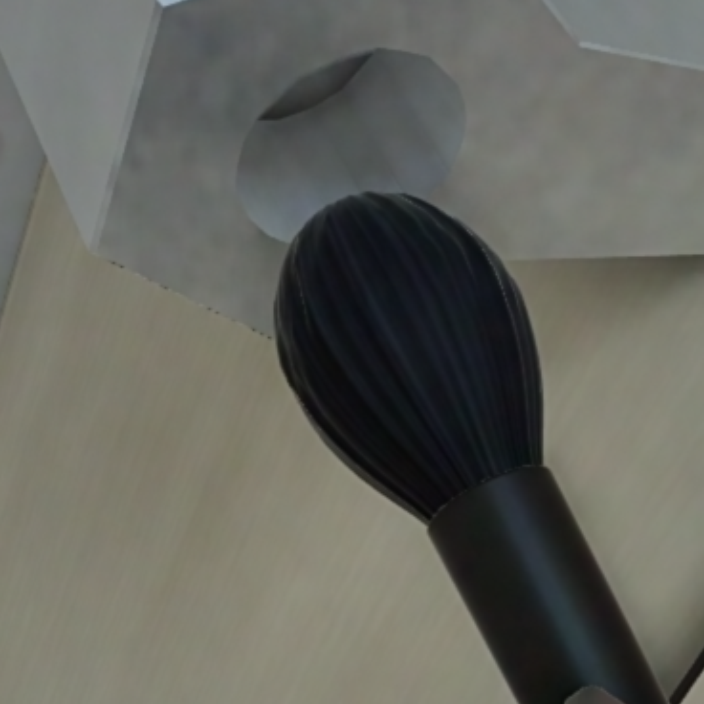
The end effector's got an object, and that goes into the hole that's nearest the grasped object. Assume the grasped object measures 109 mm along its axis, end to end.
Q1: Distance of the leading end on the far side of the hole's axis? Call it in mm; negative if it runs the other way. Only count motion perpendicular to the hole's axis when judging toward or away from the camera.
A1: 2.1

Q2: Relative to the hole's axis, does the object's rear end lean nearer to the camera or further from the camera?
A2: further

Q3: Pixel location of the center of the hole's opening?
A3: [355, 154]

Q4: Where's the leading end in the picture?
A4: [341, 217]

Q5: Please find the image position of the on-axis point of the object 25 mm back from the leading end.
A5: [435, 399]

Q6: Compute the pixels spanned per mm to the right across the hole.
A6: 8.8

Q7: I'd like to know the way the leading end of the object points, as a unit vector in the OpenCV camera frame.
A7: [-0.45, -0.85, 0.28]

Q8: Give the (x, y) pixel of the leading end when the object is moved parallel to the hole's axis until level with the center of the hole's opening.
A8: [324, 187]
